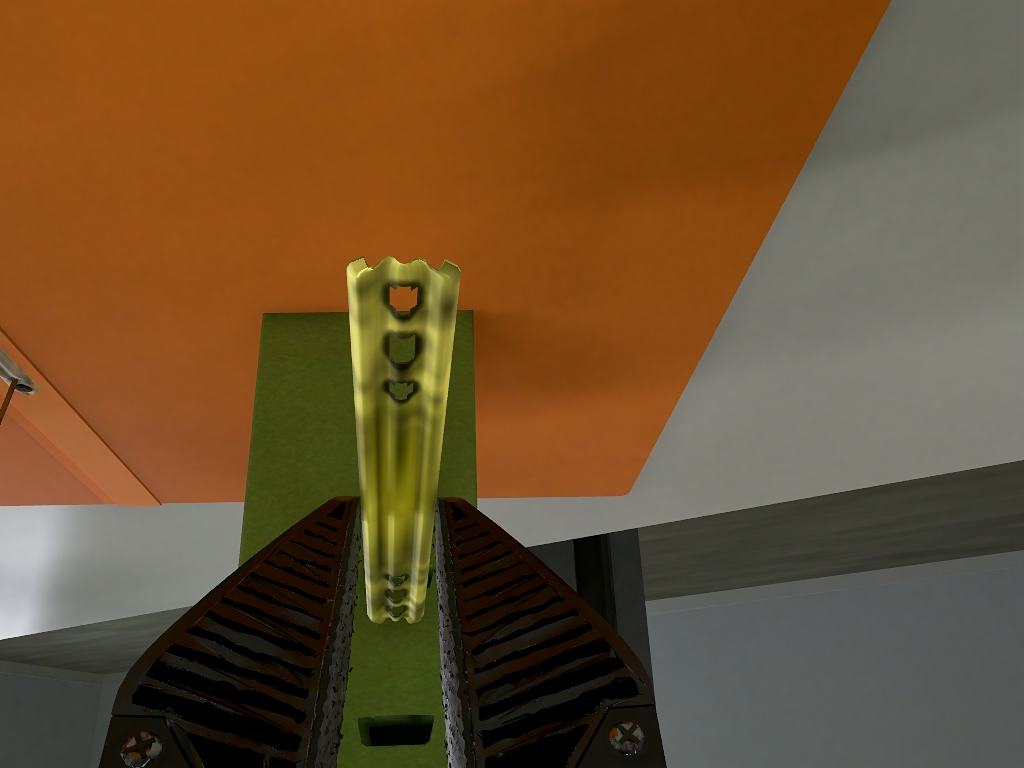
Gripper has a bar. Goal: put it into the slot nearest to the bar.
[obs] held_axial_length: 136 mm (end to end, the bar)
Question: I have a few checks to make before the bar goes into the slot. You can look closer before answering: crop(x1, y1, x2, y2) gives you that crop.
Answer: crop(280, 480, 500, 700)
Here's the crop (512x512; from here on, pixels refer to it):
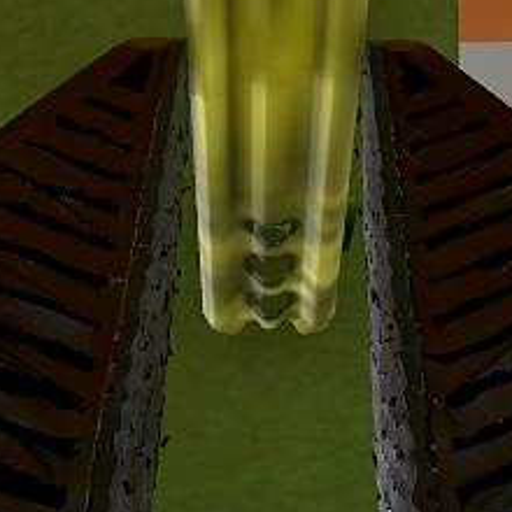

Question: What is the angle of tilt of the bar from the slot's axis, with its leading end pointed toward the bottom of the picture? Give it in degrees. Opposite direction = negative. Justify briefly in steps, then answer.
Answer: Leading end at x=269, y=325
50 mm back along its center line: x=273, y=144
If it were straight, that would be at x=218, y=205
The difference has a component of 62.3 px toward the top of the picture
At about 11.75 px/mm, that's 62.3 / 11.75 = 5.3 mm
Its rear end leans asin(5.3 / 50) = 6° that way, so its leading end points toward the bottom of the picture
Final answer: 6

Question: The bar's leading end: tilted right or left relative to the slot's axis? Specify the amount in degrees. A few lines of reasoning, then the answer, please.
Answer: Leading end at x=269, y=325
50 mm back along its center line: x=273, y=144
If it were straight, that would be at x=218, y=205
The difference has a component of 50.3 px right
At about 11.98 px/mm, that's 50.3 / 11.98 = 4.2 mm
Its rear end leans asin(4.2 / 50) = 5° that way, so its leading end points left
Final answer: Left, 5 deg

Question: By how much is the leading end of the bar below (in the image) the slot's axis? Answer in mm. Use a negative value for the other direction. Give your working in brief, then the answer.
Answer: Leading end at x=269, y=325, slot at x=276, y=226
Gap along the axis ≈ 8.7 mm
Pushed straight in, it lands at x=275, y=341
Its miss has a component of 115.2 px toward the bottom of the picture
Scale that way ≈ 9.19 px/mm
Offset = 115.2 / 9.19 = 12.5 mm
Final answer: 12.5

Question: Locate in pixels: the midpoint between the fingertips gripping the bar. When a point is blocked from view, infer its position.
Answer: x=275, y=66

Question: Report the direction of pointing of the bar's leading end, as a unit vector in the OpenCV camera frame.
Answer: [-0.12, 0.53, 0.84]

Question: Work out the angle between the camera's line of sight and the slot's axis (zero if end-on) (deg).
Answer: 15 deg

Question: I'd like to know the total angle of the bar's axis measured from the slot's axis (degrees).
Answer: 8 deg
